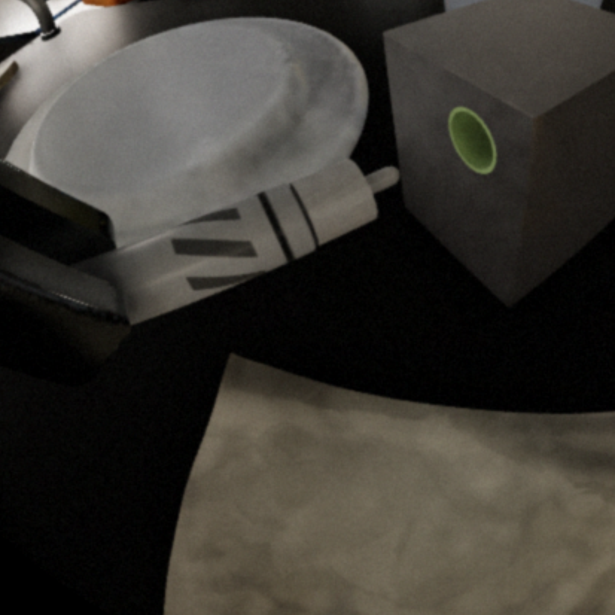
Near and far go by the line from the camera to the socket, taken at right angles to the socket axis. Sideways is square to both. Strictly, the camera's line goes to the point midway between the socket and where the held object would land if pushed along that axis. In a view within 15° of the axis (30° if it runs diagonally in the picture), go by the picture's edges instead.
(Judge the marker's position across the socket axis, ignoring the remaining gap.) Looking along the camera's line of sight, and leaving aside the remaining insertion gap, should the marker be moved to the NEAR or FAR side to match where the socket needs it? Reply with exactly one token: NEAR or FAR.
FAR

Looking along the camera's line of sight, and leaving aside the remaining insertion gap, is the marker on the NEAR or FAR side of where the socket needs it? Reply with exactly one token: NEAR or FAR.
NEAR

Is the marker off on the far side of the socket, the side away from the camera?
No

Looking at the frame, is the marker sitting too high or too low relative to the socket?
Too high

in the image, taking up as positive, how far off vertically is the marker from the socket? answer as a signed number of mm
+1.0 mm

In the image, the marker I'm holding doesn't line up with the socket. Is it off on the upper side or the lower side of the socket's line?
upper
